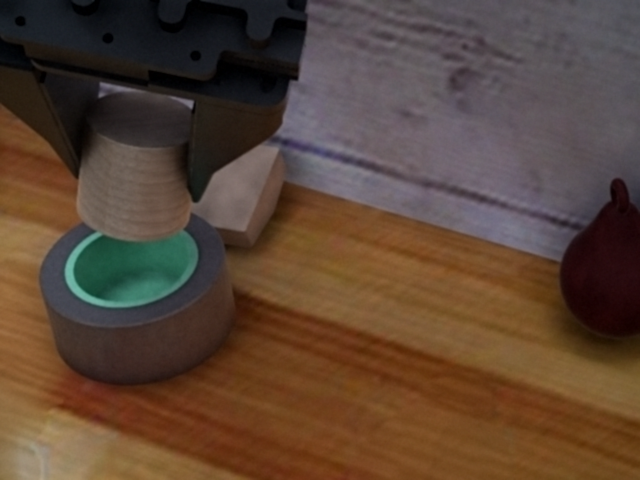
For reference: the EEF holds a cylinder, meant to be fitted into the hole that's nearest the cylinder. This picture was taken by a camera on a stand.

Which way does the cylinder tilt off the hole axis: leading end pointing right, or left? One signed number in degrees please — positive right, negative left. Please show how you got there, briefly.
Leading end at [133, 211]
20 mm back along its center line: [140, 148]
If it were straight, that would be at [120, 152]
The difference has a component of 20.6 px right
At about 3.78 px/mm, that's 20.6 / 3.78 = 5.4 mm
Its back end leans asin(5.4 / 20) = 16° that way, so its leading end points left
Answer: -16
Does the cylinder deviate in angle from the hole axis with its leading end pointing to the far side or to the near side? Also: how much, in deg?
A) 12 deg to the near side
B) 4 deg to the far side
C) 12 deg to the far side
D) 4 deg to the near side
D
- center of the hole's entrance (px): [131, 262]
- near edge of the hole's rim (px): [139, 299]
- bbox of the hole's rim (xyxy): [73, 225, 189, 301]
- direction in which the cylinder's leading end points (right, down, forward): [-0.15, 0.84, 0.53]
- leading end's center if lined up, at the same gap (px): [120, 212]
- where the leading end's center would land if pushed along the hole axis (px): [144, 261]
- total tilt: 16 deg
